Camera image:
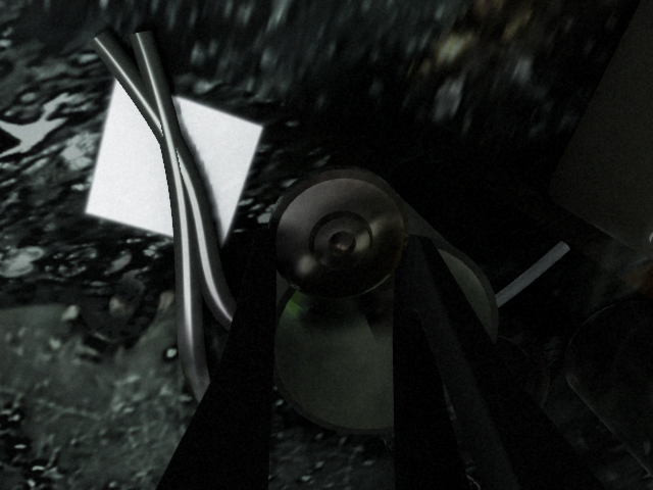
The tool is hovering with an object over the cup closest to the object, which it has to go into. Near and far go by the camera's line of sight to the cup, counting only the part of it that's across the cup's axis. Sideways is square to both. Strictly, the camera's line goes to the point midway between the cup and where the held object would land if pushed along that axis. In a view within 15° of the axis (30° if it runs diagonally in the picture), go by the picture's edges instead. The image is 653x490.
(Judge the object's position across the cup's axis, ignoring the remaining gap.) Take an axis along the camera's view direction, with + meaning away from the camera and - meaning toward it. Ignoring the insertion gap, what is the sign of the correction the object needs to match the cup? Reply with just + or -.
+

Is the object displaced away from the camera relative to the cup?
No

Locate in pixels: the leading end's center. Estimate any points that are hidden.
(336, 231)

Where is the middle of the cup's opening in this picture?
(385, 343)

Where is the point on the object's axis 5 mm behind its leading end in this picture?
(340, 240)

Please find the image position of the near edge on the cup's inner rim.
(346, 252)

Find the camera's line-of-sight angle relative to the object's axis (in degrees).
25.0

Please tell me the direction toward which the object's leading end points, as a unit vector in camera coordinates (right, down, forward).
[-0.14, -0.41, 0.90]

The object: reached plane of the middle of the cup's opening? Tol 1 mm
yes

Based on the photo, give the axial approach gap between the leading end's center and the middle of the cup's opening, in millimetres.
1

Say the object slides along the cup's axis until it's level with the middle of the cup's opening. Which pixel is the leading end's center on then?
(336, 230)
